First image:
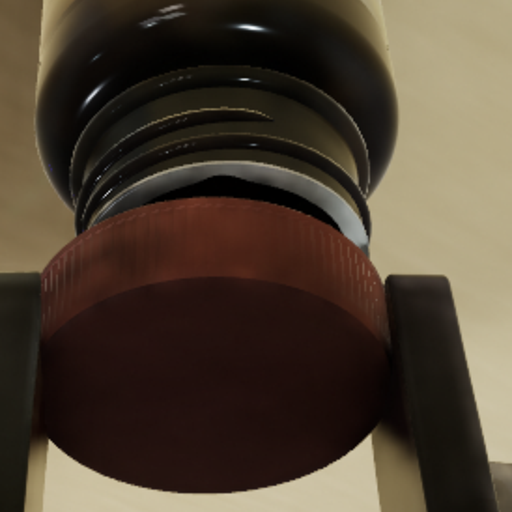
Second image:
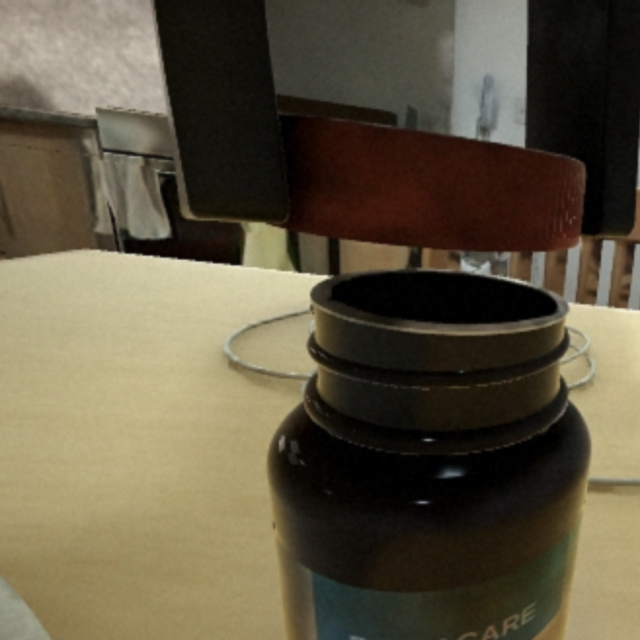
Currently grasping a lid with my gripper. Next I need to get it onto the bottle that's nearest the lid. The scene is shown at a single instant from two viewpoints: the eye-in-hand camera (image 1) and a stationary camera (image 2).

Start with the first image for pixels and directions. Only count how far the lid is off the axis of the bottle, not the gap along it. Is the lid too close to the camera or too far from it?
Too close

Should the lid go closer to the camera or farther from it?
Farther

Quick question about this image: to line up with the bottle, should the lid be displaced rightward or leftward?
It should be displaced rightward.
